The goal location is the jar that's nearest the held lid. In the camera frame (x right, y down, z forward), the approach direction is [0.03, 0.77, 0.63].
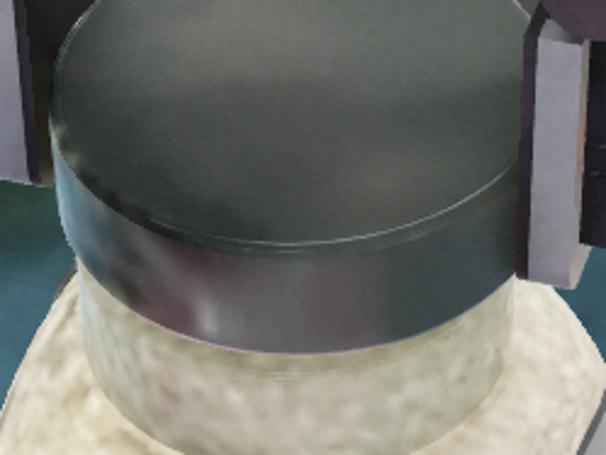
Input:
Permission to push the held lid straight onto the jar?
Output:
No. Move the held lid 1.1 mm left and 1.3 mm closer to the camera. Then slide it straight on.
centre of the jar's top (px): (295, 223)
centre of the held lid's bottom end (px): (304, 187)
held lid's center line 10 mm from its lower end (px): (302, 125)
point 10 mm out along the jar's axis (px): (295, 162)
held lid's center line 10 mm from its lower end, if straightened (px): (303, 124)
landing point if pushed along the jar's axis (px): (304, 217)
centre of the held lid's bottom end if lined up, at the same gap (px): (295, 193)
